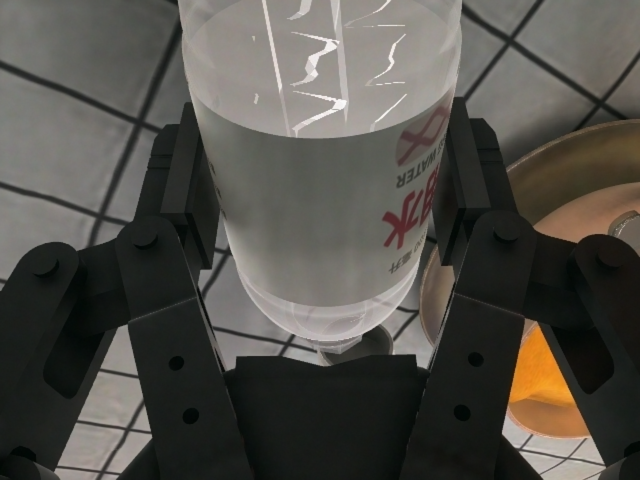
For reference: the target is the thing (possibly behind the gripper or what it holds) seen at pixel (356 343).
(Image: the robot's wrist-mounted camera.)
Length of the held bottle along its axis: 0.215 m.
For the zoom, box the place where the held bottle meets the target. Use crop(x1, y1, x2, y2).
crop(180, 70, 470, 360)
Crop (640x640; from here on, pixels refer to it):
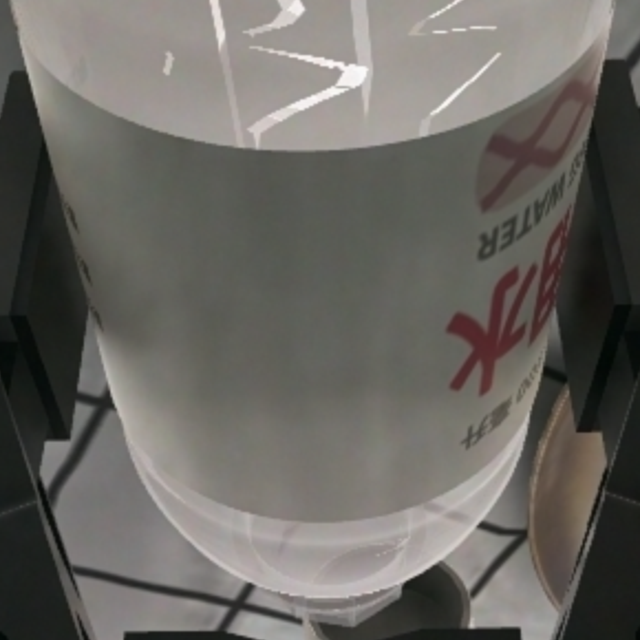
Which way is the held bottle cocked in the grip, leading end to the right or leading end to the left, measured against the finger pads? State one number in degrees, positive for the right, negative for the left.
0
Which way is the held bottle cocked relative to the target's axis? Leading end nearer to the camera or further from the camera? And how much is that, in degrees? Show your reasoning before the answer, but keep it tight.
Leading end at [336, 561]
50 mm back along its center line: [332, 373]
If it were straight, that would be at [335, 319]
The difference has a component of 47.8 px nearer to the camera
At about 4.38 px/mm, that's 47.8 / 4.38 = 10.9 mm
Its rear end leans asin(10.9 / 50) = 13° that way, so its leading end points further from the camera
Final answer: 13° further
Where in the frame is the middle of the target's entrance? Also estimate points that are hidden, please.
[388, 604]
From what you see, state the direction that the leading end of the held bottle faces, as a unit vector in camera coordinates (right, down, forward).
[0.03, 0.63, 0.78]
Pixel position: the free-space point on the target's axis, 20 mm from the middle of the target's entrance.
[391, 522]
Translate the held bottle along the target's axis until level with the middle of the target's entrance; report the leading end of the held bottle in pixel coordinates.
[336, 605]
